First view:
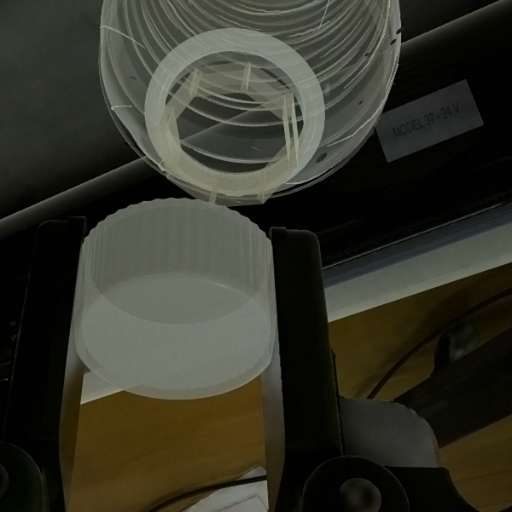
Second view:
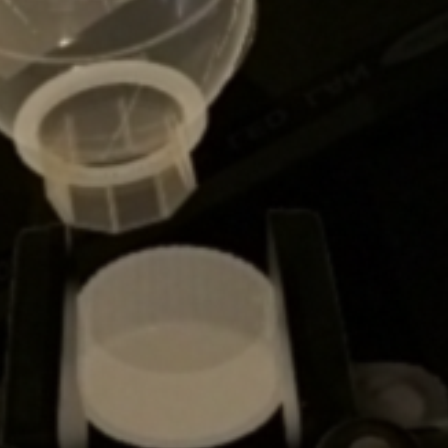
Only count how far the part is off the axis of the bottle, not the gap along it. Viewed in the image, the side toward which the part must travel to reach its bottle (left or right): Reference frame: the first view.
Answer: Right

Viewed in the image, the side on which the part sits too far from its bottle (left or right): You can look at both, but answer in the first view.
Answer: Left

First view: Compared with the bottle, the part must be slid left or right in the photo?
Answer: Right

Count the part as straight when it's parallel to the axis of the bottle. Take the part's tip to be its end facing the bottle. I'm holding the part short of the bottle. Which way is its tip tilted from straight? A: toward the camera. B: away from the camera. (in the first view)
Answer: A

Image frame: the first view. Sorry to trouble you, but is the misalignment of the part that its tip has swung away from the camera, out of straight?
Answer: No

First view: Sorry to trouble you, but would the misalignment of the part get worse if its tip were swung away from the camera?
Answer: No

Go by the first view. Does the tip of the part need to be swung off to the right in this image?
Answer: Yes.

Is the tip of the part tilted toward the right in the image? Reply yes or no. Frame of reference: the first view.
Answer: no

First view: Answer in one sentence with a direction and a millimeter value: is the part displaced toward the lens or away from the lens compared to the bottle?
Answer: It is displaced 7 mm away from the lens.
